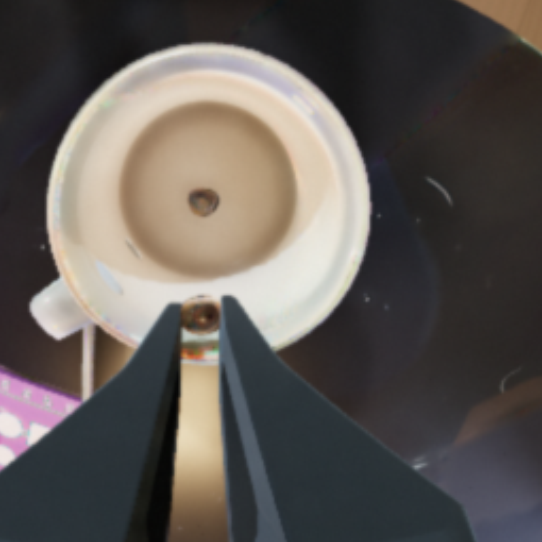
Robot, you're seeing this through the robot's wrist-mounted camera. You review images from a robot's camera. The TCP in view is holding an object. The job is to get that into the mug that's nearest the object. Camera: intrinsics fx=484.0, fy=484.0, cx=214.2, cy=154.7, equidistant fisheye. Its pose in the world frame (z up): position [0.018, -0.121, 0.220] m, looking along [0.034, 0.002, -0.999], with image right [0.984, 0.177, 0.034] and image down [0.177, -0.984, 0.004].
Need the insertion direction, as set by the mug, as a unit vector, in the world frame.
[0.00, 0.00, -1.00]
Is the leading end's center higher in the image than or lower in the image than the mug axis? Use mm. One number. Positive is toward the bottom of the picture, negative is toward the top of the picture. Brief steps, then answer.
Leading end at [202, 312], mug at [205, 214]
Gap along the axis ≈ 2.9 mm
Pushed straight in, it lands at [202, 308]
Its miss has a component of 94.9 px toward the bottom of the picture
Scale that way ≈ 4.13 px/mm
Offset = 94.9 / 4.13 = 23.0 mm
Answer: 23.0
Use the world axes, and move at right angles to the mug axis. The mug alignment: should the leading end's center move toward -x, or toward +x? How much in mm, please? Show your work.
Move to the right ≈ 0.8 mm, along [0.98, 0.18, 0.00]
Move toward the bottom of the picture ≈ -23.0 mm, along [0.18, -0.98, 0.00]
x: 0.8 × 0.98 + -23.0 × 0.18 = -3.4 mm
Answer: -x, 3.4 mm
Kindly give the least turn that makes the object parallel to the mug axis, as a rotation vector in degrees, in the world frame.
[-23, -5, 0]
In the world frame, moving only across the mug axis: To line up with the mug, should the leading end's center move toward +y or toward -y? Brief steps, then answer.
Move to the right ≈ 0.8 mm, along [0.98, 0.18, 0.00]
Move toward the bottom of the picture ≈ -23.0 mm, along [0.18, -0.98, 0.00]
y: 0.8 × 0.18 + -23.0 × -0.98 = 22.7 mm
Answer: +y
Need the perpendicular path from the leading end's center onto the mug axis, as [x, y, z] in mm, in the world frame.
[-3.3, 22.8, 0.0]
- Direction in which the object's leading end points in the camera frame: [-0.05, -0.40, 0.91]
